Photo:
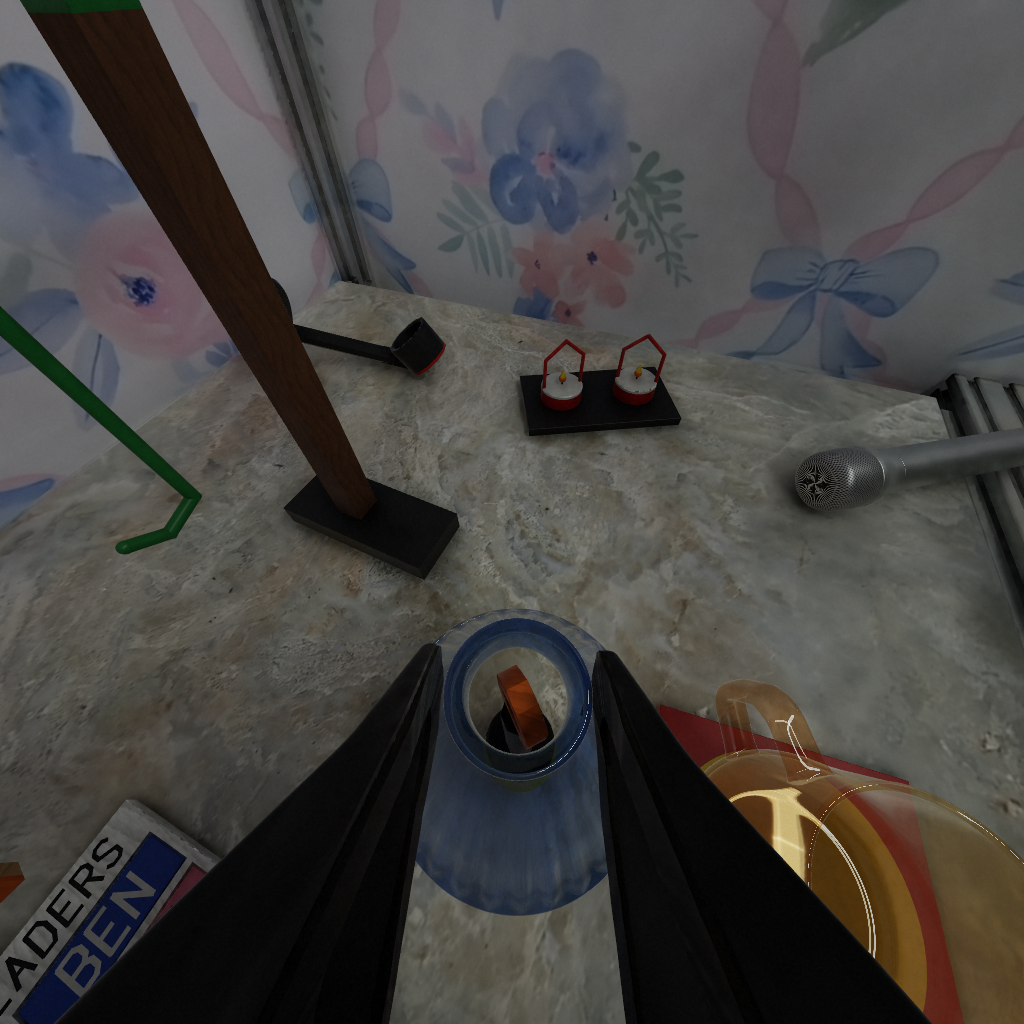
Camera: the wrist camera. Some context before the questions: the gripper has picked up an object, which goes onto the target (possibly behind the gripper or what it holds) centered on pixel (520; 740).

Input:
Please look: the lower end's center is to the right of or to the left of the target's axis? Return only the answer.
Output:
left
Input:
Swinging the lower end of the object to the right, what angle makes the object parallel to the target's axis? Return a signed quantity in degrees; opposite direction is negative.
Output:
+0.5
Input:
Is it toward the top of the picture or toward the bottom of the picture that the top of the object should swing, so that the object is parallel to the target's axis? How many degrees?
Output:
0.8 degrees up
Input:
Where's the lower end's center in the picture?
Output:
(516, 733)
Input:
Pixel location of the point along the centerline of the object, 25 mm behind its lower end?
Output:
(516, 724)
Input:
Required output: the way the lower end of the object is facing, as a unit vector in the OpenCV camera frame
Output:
[0.00, 0.57, 0.82]
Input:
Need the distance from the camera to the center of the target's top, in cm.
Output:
19.2 cm
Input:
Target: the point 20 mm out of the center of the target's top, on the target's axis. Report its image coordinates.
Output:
(520, 734)
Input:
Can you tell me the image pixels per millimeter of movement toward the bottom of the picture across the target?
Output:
2.7
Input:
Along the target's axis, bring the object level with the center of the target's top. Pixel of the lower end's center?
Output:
(516, 740)
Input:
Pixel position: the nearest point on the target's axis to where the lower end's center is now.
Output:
(520, 733)
